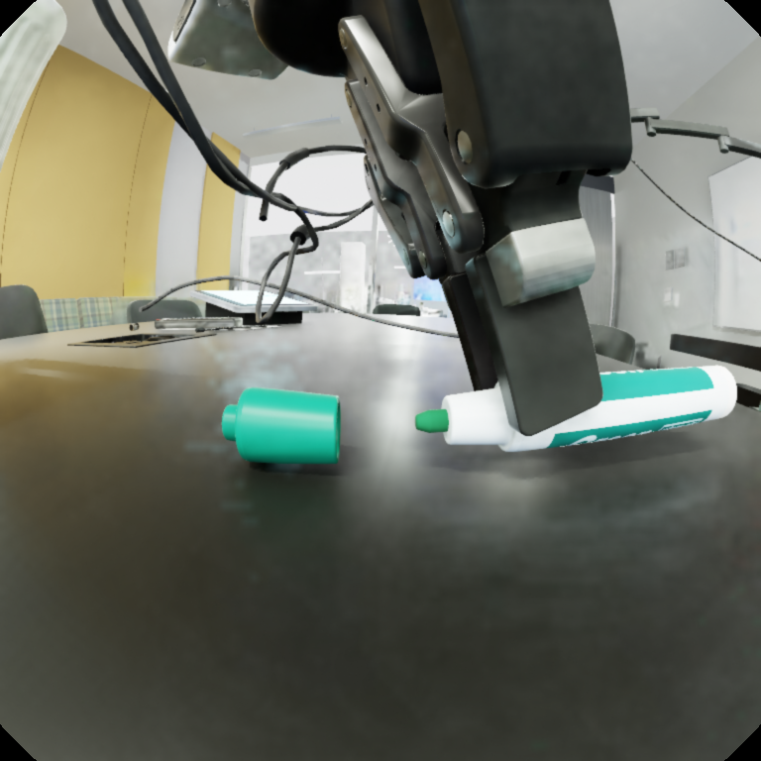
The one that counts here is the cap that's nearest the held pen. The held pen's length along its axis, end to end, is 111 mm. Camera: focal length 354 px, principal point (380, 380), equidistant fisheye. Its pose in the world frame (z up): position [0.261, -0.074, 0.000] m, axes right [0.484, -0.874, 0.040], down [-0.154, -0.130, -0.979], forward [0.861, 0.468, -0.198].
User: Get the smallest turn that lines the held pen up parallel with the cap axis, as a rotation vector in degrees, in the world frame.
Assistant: [4, 2, -2]

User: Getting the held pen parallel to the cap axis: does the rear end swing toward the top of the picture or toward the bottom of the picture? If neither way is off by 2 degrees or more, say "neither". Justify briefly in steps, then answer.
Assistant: Leading end at (415, 422)
50 mm back along its center line: (599, 406)
If it were straight, that would be at (600, 422)
The difference has a component of 15.4 px toward the top of the picture
At about 3.79 px/mm, that's 15.4 / 3.79 = 4.1 mm
Its rear end leans asin(4.1 / 50) = 5° that way, so its leading end points toward the bottom of the picture
So: down

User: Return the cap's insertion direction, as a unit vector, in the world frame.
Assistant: [-0.51, 0.86, 0.00]
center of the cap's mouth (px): (338, 429)
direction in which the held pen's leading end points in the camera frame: [-1.00, 0.05, -0.05]
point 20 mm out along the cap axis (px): (423, 432)

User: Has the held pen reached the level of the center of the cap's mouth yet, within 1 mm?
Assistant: no
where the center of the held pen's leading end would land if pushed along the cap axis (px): (337, 420)
